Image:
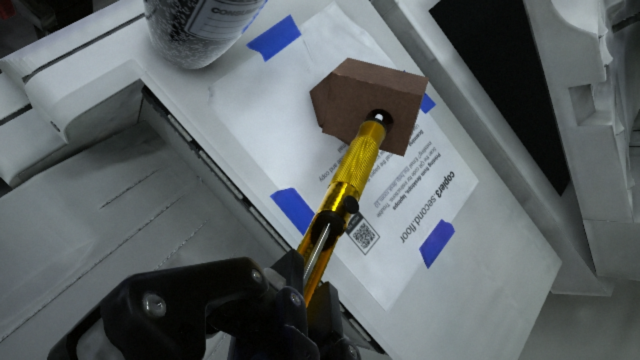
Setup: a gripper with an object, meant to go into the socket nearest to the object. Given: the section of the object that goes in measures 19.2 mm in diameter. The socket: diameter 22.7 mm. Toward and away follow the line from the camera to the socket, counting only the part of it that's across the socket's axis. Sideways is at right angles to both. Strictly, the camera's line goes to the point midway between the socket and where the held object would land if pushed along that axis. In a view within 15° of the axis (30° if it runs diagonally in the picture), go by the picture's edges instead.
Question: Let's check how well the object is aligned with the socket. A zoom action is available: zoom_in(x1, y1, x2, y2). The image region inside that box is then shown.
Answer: zoom_in(320, 70, 430, 180)
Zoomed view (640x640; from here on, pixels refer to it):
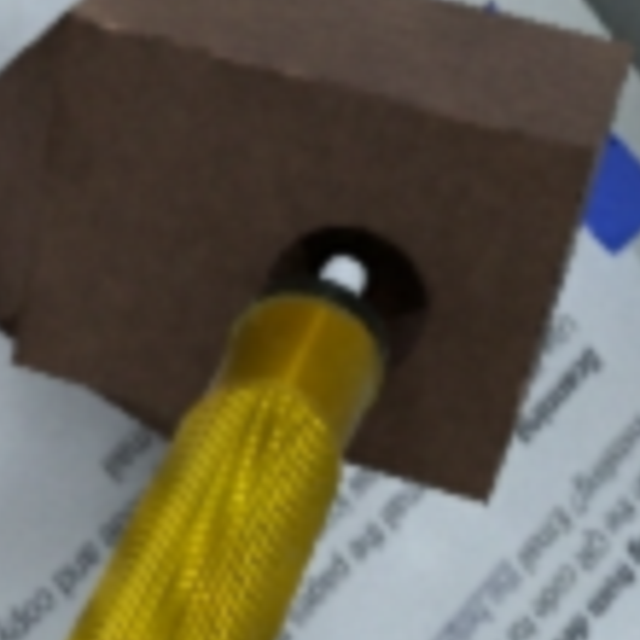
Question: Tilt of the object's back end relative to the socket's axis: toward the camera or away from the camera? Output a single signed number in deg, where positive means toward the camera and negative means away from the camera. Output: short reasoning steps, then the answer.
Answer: If it were straight, the object would be seen about 25° from end-on
It's seen about 31° from end-on
Its back end leans 31 - 25 = 6° away from the camera, so its leading end points toward the camera
Answer: -6
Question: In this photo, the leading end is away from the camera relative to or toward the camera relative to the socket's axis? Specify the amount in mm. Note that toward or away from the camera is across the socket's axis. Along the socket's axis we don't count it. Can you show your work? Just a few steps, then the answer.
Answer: Leading end at [344, 274], socket at [345, 305]
Gap along the axis ≈ 9.8 mm
Pushed straight in, it lands at [360, 247]
Its miss has a component of 57.8 px toward the camera
Scale that way ≈ 6.84 px/mm
Offset = 57.8 / 6.84 = 8.5 mm
Answer: 8.5 mm toward
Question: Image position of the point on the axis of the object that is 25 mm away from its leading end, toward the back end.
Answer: [299, 370]
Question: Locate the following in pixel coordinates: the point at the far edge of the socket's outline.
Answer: [307, 370]
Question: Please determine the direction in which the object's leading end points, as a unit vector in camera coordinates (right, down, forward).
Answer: [0.33, -0.59, 0.74]
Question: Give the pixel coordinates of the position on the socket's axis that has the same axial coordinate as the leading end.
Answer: [329, 333]
